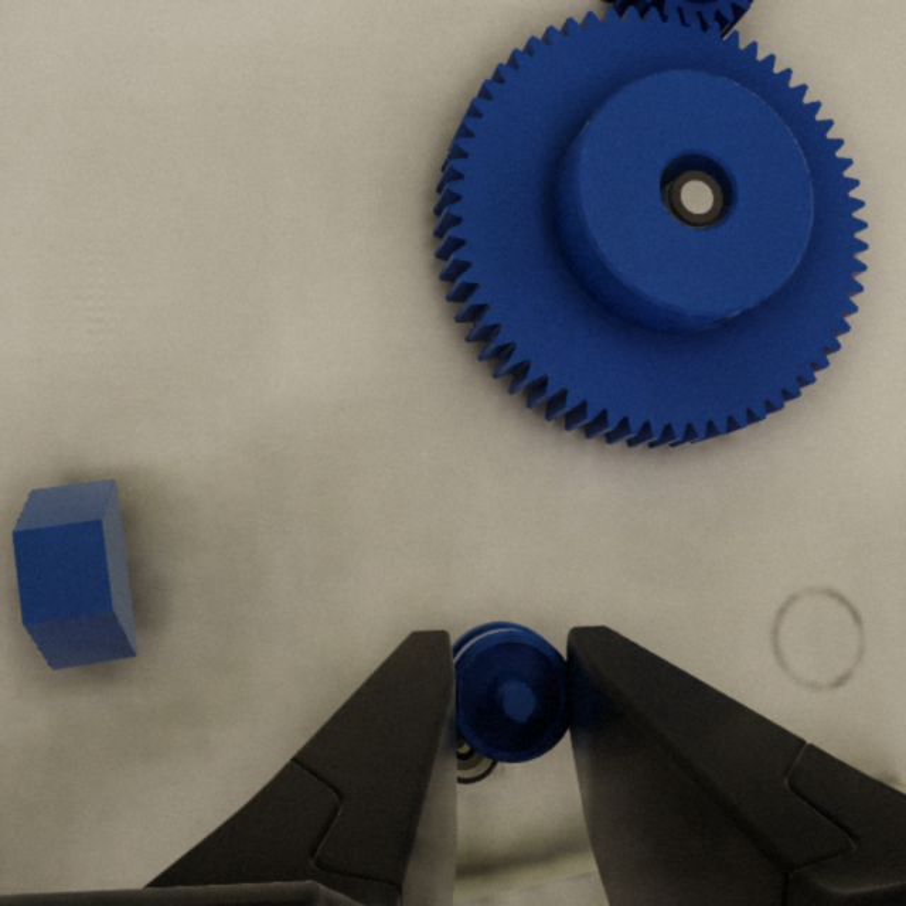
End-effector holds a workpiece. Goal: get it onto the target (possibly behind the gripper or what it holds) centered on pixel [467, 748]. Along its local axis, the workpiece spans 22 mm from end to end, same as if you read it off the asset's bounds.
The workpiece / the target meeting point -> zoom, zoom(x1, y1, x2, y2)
zoom(330, 536, 700, 906)
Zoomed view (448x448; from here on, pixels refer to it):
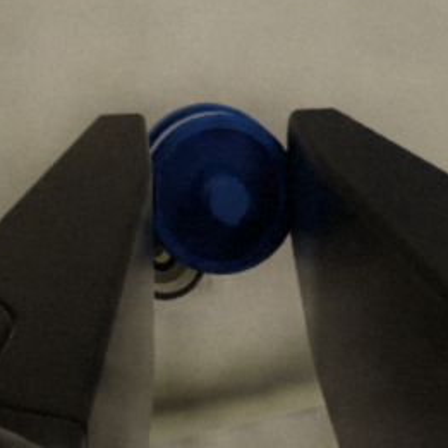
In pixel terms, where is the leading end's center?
[206, 178]
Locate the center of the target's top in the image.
[167, 256]
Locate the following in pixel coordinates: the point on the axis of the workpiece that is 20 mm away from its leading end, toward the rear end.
[226, 200]
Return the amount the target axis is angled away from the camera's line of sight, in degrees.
15°
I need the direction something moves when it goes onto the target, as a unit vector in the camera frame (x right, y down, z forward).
[-0.20, 0.12, 0.97]
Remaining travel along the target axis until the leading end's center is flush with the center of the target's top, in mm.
Hard to tell when looking along the axis: probably 0 to 10 mm. A side view would settle it.
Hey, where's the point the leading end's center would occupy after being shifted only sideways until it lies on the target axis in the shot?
[173, 261]
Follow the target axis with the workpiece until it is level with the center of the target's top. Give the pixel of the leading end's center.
[200, 176]
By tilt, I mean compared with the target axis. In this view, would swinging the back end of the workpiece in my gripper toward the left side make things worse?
Yes
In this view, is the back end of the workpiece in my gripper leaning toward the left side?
Yes
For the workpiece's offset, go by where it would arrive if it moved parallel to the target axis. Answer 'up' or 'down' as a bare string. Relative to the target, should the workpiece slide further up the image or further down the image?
down
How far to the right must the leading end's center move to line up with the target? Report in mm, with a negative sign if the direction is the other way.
-3.4
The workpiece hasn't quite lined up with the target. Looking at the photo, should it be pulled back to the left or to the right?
It should be pulled back to the left.
